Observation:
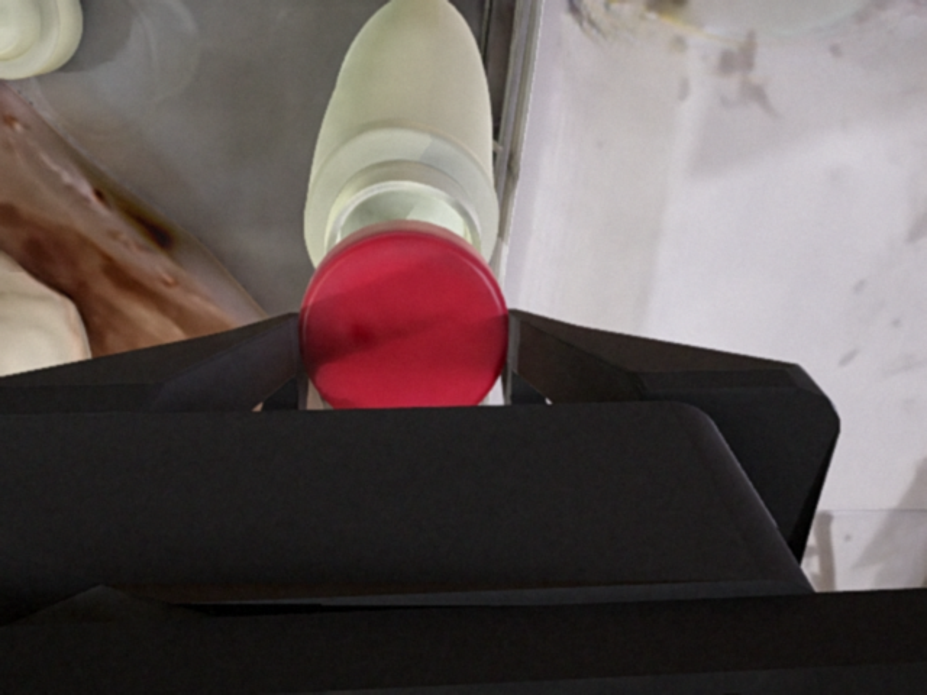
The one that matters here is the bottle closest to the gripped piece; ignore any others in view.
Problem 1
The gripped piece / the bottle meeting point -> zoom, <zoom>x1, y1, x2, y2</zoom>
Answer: <zoom>200, 110, 590, 500</zoom>
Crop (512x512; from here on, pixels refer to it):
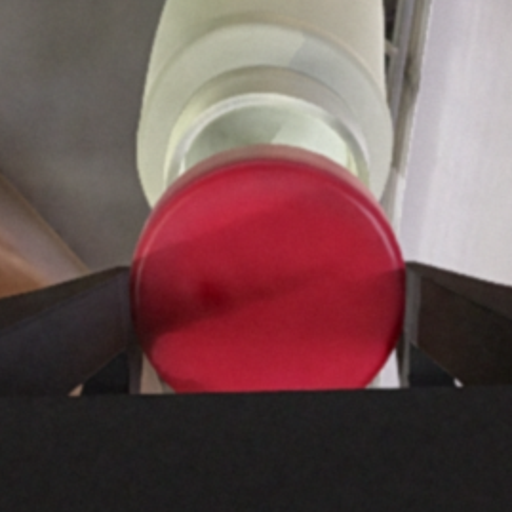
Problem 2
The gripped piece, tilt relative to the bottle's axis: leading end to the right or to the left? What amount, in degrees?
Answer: Right, 1°
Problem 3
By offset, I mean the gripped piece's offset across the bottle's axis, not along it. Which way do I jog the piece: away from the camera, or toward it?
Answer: toward
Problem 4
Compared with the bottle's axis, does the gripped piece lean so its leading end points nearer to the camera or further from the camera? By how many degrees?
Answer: Further, 8°
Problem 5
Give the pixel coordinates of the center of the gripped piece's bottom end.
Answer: [269, 274]
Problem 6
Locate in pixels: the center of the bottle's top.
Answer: [268, 195]
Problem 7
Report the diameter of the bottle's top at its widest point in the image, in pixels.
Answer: 209 px
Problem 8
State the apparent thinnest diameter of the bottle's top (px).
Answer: 196 px
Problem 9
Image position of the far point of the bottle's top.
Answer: [272, 290]
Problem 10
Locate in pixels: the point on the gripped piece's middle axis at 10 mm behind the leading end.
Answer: [269, 293]
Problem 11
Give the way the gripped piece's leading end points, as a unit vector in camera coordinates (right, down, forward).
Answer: [-0.07, -0.30, 0.95]
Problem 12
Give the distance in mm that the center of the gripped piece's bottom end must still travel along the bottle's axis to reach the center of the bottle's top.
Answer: 16.3 mm
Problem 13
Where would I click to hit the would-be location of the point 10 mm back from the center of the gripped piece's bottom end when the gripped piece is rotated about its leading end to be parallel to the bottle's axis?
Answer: [270, 303]
